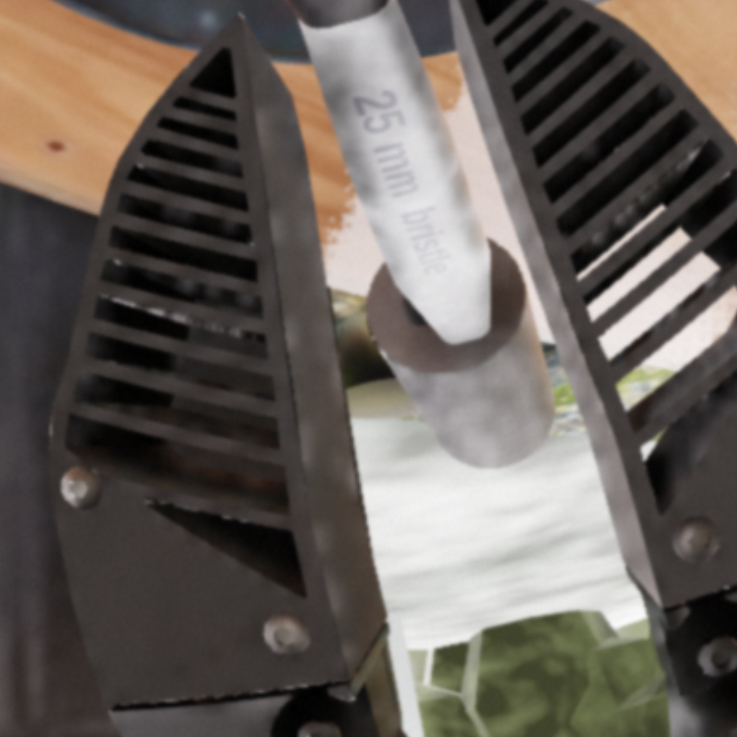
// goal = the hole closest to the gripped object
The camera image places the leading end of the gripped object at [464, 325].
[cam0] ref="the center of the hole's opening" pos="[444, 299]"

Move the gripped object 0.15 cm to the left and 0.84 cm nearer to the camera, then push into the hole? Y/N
No. That move goes the wrong way. Tilt the gripped object's back end 5° further from the camera, pivoting on its leading end. Move the gripped object 0.15 cm to the left and 0.84 cm further from the camera. Then slide it straight in.
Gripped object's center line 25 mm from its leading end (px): [444, 273]
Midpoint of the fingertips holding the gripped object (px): [362, 43]
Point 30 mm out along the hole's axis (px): [410, 218]
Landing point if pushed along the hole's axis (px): [467, 333]
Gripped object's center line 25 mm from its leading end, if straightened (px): [438, 261]
